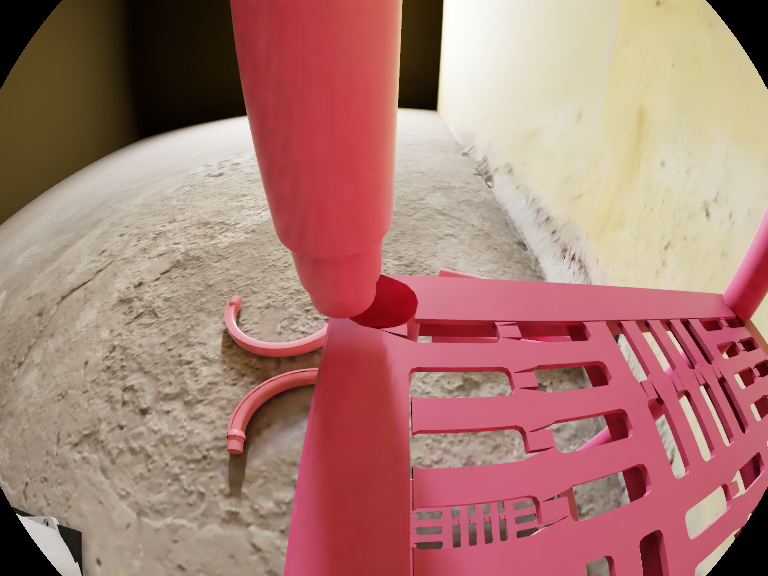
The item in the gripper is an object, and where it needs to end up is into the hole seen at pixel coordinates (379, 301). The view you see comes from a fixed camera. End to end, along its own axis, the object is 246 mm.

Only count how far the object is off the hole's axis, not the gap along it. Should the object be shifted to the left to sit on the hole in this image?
No
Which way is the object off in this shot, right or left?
It's off to the left.
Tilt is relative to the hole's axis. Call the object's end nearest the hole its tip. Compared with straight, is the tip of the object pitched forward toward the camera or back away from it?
The tip is pitched back away from the camera.
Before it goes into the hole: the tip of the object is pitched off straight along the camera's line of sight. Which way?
Away from the lens
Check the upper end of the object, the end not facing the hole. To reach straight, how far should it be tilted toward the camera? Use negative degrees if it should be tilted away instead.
-11°
